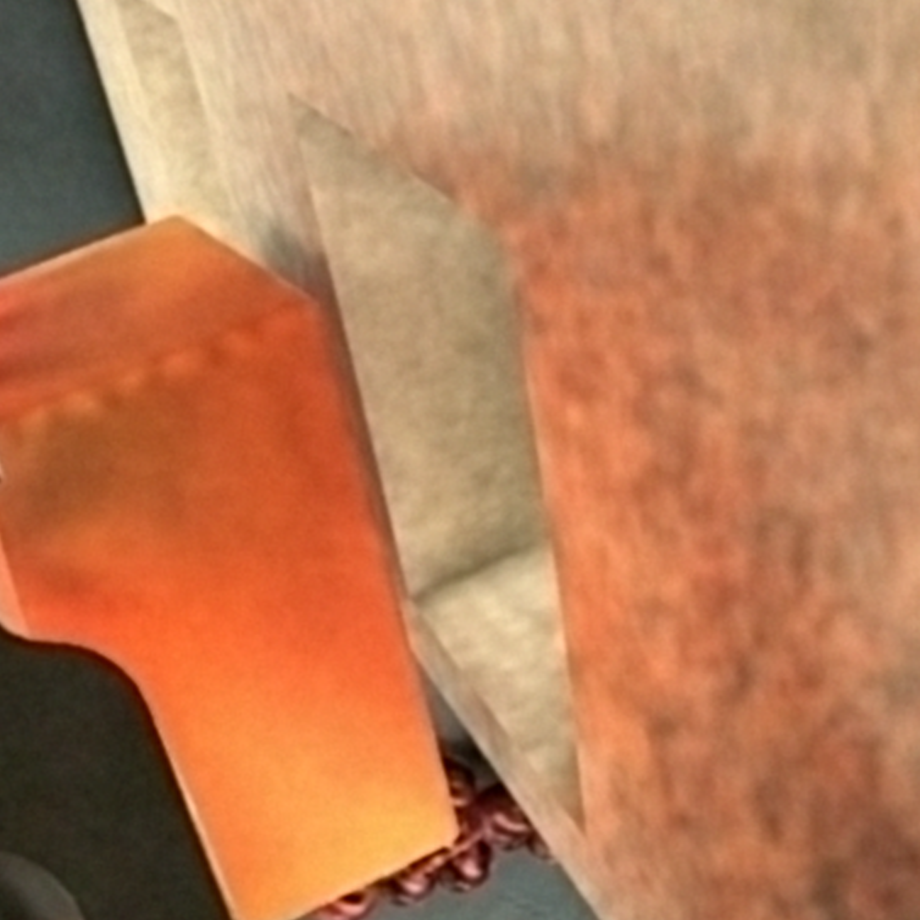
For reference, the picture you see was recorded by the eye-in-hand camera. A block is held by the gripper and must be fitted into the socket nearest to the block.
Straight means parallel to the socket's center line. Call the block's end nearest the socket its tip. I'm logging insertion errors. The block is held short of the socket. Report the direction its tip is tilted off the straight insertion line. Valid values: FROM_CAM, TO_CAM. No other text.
FROM_CAM

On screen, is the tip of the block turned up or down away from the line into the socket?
up

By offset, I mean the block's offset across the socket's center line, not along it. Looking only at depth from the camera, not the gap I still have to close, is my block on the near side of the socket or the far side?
It's on the far side.

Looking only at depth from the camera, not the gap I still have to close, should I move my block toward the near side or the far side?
Toward the near side.

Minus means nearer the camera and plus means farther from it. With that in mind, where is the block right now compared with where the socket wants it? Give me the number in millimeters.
+15.0 mm
